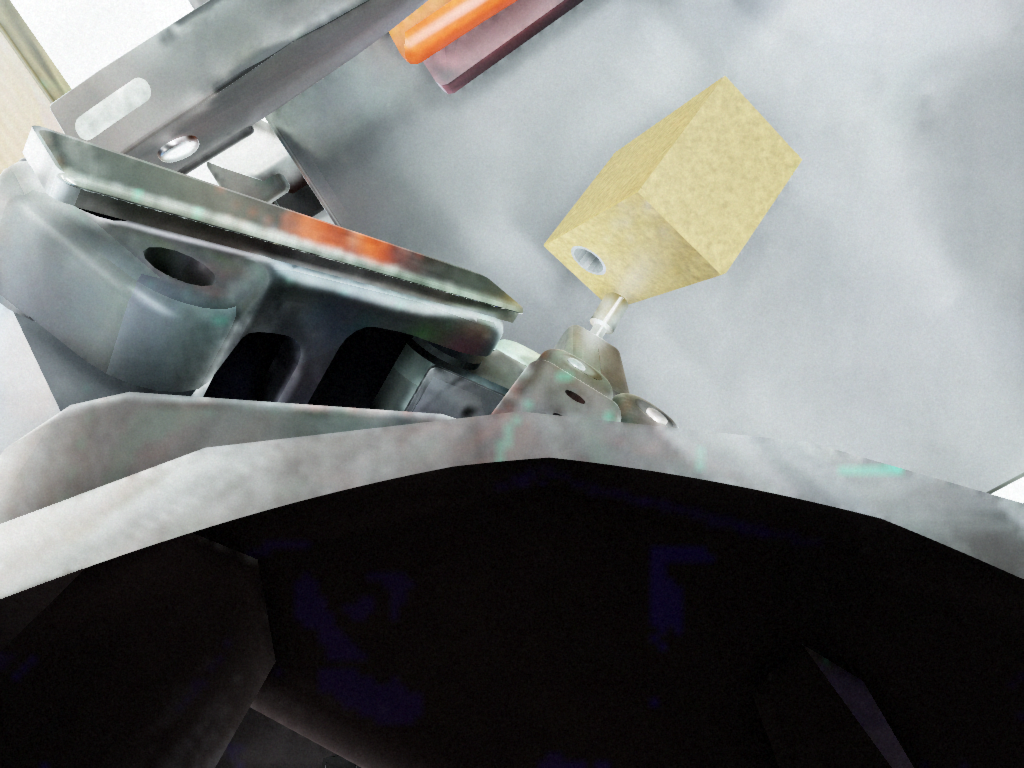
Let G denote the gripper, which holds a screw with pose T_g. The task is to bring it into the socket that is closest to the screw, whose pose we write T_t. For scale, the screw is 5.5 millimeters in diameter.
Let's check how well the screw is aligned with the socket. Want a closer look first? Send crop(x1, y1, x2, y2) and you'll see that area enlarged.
crop(550, 220, 690, 360)
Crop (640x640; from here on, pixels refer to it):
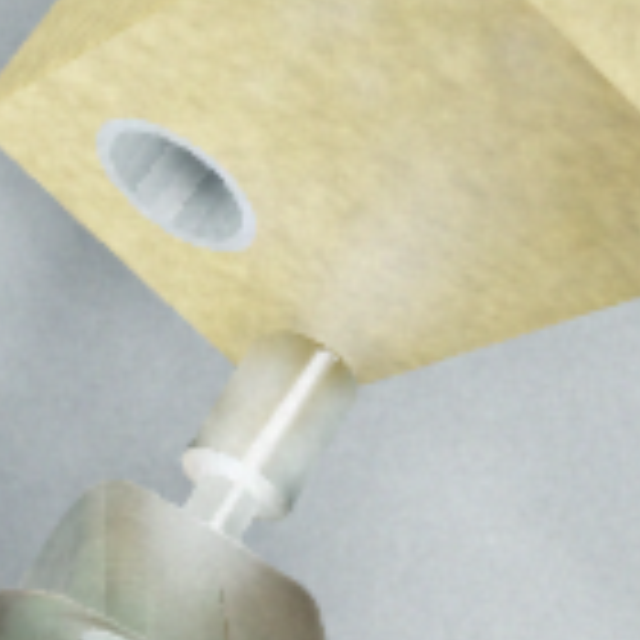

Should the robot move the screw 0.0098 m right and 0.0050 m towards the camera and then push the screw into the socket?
No. That move goes the wrong way. Swing the screw's rear end 4° left, pivoting on its leading end. Move the screw 0.0098 m left and 0.0050 m towards the camera. Then push it straight in.
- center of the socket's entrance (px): x=175, y=185
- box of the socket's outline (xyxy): [109, 129, 242, 240]
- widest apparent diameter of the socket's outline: 157 px
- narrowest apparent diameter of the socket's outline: 72 px
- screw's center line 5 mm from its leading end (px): x=257, y=448
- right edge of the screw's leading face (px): x=360, y=395
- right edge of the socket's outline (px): x=239, y=232
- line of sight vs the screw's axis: 65°
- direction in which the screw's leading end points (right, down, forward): [0.52, -0.81, 0.27]

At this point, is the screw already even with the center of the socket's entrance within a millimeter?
yes
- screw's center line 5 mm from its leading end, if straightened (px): x=251, y=443
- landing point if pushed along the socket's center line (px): x=318, y=350
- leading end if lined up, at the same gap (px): x=166, y=198
